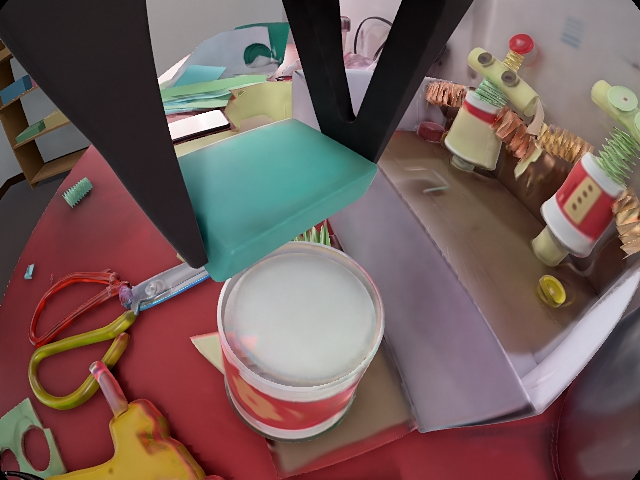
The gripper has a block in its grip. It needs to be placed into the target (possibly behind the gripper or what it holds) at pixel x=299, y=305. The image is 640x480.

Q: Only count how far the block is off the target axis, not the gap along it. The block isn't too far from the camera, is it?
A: Yes, it is.
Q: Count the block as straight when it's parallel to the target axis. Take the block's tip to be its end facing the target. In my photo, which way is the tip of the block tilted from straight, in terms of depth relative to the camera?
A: Away from the camera
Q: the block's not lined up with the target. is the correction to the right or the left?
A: to the right
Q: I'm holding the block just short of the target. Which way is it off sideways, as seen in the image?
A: Left.
